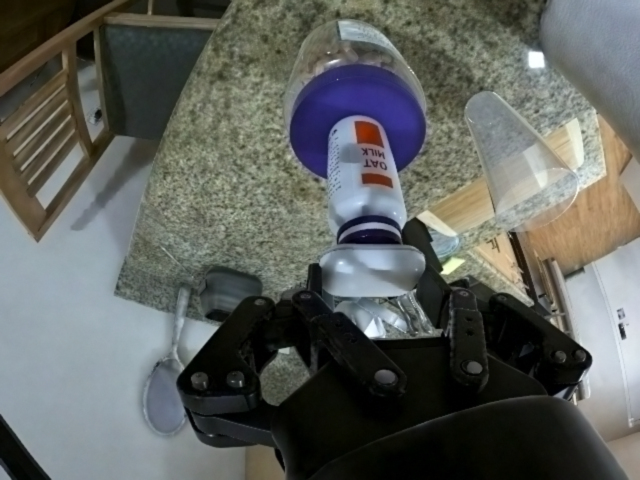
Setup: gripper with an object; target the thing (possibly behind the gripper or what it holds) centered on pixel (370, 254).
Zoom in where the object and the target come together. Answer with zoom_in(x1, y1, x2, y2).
zoom_in(300, 210, 430, 340)
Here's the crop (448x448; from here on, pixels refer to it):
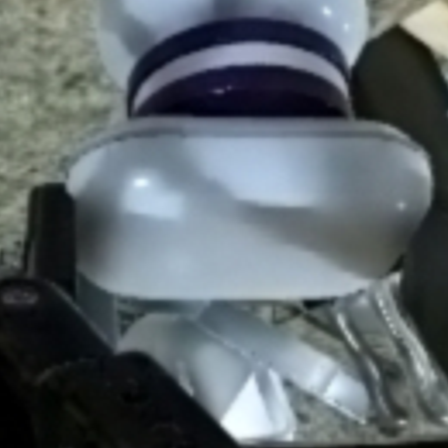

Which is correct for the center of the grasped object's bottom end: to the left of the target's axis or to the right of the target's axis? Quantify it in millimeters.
0.5 mm left

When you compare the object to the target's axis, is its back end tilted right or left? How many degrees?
1.0° left

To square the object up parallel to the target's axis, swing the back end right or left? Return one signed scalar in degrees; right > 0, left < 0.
1.0
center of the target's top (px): (243, 152)
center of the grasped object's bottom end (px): (241, 166)
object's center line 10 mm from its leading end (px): (245, 218)
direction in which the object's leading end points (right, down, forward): [0.02, -0.83, 0.55]
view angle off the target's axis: 60.3°
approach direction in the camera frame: [0.00, -0.84, 0.54]
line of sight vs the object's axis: 60.4°
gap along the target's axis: 1.3 mm
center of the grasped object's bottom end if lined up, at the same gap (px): (243, 159)
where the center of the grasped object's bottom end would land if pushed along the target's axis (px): (240, 159)
